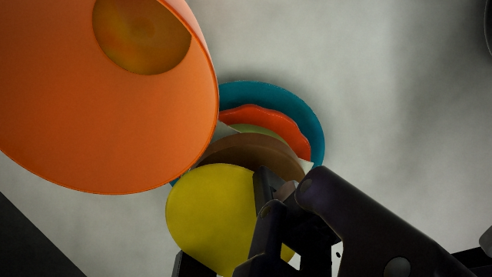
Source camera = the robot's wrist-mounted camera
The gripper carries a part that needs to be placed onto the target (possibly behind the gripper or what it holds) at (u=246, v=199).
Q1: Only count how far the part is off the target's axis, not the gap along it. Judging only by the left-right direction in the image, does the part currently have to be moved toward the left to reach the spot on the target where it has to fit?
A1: No

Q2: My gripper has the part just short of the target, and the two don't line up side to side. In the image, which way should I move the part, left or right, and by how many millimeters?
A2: Right, 7.7 mm

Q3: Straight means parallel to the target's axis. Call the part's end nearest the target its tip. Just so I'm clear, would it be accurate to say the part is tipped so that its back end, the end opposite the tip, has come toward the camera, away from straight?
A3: Yes

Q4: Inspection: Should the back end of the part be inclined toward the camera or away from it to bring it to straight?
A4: The back end should be inclined 16° away from the camera.

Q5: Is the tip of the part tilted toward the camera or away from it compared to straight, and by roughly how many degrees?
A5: Away from the camera, 16°
